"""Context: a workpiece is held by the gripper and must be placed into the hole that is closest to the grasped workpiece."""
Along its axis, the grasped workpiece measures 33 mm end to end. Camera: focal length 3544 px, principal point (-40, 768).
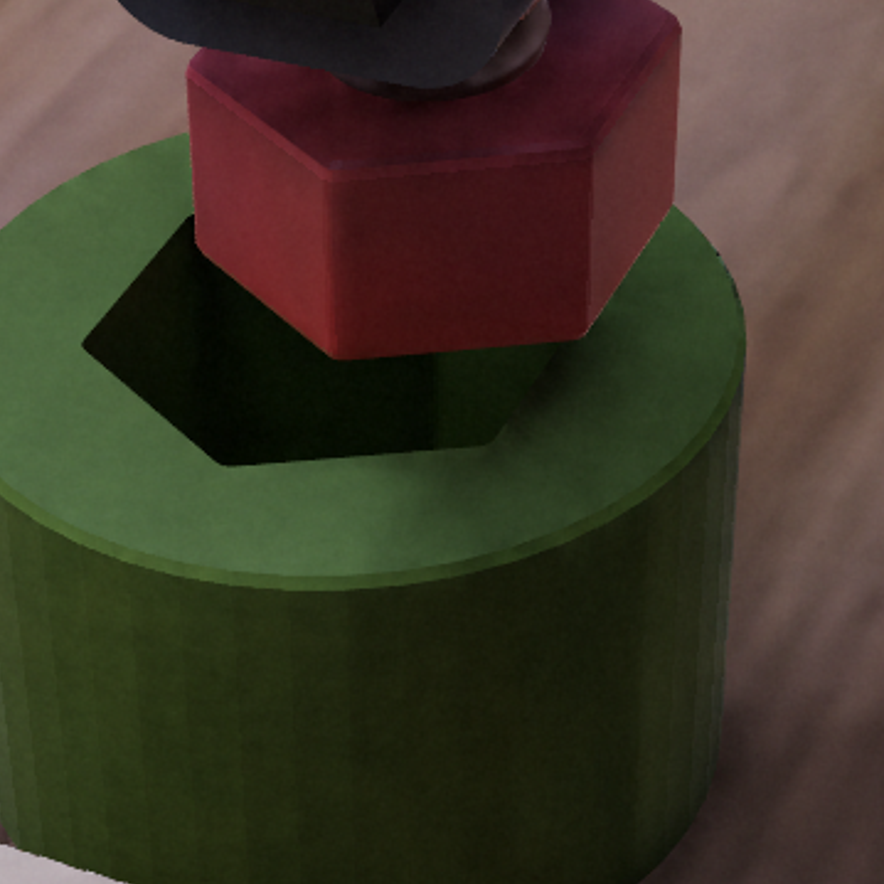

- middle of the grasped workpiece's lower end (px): (434, 233)
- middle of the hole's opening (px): (333, 323)
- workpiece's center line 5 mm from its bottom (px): (433, 155)
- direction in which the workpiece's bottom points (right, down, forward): [0.10, 0.73, 0.68]
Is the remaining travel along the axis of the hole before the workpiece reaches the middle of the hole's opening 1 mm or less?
no
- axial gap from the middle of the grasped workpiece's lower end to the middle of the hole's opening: 8 mm
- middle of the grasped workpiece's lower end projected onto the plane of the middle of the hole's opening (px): (434, 349)
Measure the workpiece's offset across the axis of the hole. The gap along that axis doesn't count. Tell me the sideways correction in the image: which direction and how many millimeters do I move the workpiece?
Left, 6 mm
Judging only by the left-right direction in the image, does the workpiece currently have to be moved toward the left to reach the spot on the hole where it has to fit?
Yes
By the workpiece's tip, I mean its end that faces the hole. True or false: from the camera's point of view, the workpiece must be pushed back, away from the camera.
True
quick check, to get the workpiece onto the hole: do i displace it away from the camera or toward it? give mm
away from the camera, 3 mm
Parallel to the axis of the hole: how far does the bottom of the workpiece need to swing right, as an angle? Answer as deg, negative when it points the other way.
0
